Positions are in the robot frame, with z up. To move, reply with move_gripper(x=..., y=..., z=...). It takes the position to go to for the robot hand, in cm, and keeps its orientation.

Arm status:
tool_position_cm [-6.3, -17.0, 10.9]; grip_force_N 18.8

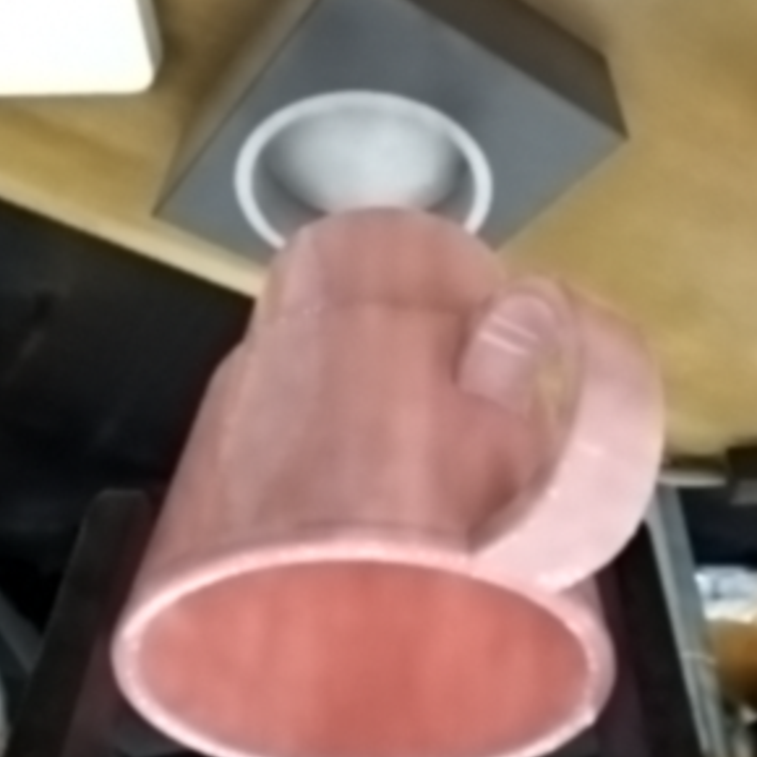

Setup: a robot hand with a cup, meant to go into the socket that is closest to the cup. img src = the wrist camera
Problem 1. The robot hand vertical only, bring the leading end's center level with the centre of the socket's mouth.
move_gripper(x=-6.3, y=-17.0, z=7.4)
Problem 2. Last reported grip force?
18.8 N
